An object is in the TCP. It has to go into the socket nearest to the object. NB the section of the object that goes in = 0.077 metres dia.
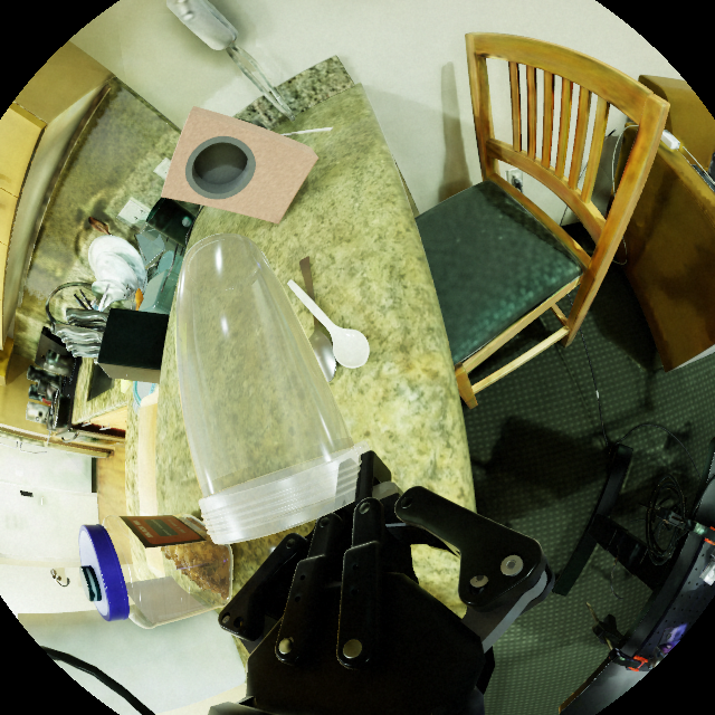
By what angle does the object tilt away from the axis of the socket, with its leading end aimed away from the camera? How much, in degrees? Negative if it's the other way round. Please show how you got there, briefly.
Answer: Leading end at (221, 263)
50 mm back along its center line: (231, 312)
If it were straight, that would be at (225, 308)
The difference has a component of 5.1 px away from the camera
At about 0.96 px/mm, that's 5.1 / 0.96 = 5.3 mm
Its rear end leans asin(5.3 / 50) = 6° that way, so its leading end points toward the camera
Final answer: -6
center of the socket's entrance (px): (220, 169)
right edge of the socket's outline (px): (249, 167)
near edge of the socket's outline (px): (221, 142)
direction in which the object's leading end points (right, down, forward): [-0.39, -0.86, 0.32]
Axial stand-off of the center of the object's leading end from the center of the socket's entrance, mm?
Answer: Unclear at this size: roughly 192 to 237 mm. A closer look would settle it.
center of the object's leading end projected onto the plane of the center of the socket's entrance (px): (220, 166)
